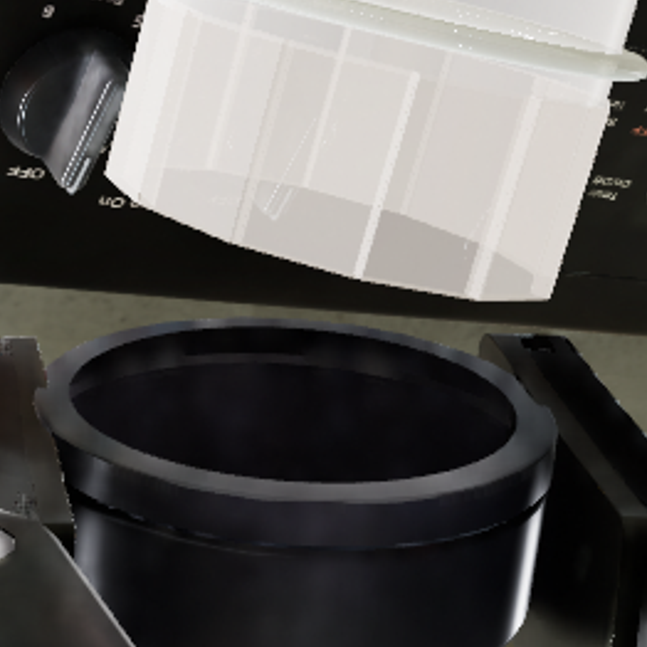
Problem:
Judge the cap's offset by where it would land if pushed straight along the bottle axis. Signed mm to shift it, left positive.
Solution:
0.7 mm
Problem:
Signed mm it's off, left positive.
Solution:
-0.7 mm
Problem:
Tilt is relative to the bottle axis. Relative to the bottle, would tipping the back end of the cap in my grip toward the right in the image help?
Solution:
No
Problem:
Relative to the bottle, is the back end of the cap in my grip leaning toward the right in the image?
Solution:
Yes
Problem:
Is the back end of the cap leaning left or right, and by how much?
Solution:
Right, 11°
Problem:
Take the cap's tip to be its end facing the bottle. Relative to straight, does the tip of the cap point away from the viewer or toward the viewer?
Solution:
toward
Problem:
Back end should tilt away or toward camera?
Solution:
toward
